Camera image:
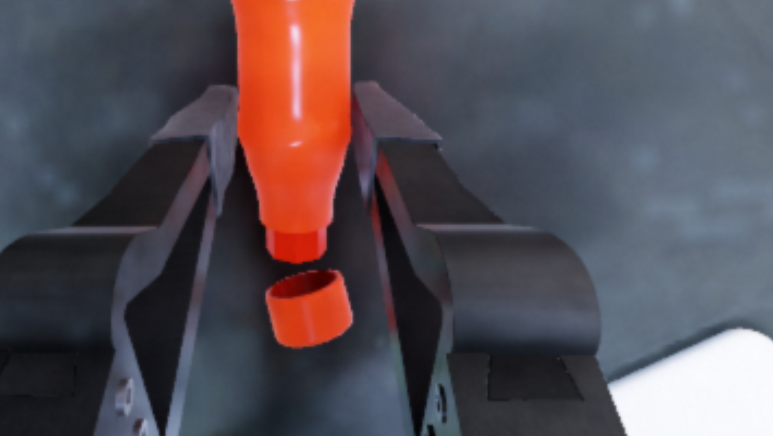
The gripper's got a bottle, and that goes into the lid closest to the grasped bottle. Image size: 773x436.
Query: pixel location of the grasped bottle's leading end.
[296, 248]
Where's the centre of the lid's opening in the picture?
[303, 283]
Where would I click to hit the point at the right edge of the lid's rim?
[335, 274]
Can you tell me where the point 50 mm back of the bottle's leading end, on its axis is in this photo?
[294, 63]
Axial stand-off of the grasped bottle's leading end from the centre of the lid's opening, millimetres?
7.8 mm
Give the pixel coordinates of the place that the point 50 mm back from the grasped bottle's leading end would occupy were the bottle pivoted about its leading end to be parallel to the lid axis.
[249, 66]
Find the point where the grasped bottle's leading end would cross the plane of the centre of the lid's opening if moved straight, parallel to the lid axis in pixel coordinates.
[304, 276]
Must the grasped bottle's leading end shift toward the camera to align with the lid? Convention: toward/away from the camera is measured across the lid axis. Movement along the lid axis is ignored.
yes
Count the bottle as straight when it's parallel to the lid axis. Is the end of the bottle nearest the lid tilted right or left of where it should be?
left
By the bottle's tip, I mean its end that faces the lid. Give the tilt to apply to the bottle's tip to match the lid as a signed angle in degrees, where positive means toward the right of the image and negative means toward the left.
+12°
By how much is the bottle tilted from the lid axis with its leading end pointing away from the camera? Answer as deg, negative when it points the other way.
15
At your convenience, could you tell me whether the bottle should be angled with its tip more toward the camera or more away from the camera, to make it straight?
Toward
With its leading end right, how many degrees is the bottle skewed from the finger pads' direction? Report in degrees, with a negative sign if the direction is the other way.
-1
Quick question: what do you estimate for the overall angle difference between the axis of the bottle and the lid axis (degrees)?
19 degrees
